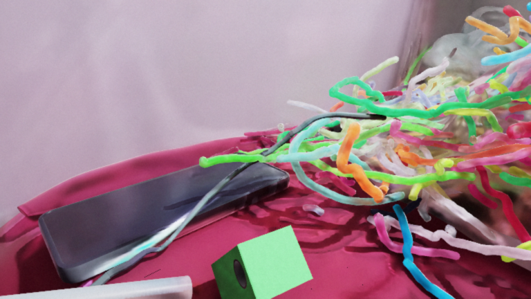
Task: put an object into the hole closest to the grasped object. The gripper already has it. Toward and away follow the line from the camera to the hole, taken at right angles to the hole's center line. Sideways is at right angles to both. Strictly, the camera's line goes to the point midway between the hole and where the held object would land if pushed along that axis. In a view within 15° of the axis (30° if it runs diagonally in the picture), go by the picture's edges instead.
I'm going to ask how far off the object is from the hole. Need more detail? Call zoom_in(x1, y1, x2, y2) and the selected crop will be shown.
zoom_in(90, 119, 270, 299)
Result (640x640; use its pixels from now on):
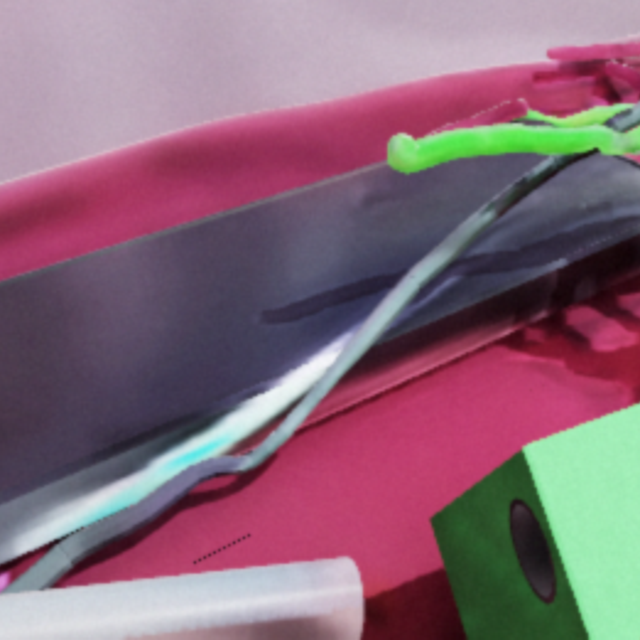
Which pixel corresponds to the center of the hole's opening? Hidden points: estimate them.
(531, 550)
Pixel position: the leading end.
(347, 605)
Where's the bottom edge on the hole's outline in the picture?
(547, 597)
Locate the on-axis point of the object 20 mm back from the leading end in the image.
(157, 630)
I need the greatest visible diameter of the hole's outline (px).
96 px
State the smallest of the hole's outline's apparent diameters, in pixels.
29 px
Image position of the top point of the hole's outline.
(516, 505)
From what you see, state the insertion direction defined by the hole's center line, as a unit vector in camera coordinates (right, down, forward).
[0.86, -0.19, 0.47]
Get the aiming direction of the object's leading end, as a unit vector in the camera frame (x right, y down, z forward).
[0.84, 0.10, 0.53]
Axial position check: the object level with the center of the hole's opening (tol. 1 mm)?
no
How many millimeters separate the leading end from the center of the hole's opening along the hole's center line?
21 mm
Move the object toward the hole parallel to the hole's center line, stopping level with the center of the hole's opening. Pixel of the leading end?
(520, 535)
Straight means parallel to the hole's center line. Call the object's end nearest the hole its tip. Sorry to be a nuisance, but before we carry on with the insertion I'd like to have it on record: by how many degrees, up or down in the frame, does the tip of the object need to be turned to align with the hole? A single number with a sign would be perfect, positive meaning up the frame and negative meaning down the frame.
+13.4°
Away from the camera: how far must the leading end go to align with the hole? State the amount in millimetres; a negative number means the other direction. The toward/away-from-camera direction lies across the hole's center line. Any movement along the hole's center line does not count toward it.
-2
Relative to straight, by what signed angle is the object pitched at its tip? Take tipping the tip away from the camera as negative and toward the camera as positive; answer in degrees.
-10.7°
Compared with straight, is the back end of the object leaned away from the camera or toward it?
Toward the camera
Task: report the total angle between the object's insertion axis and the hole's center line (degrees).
17.1 deg
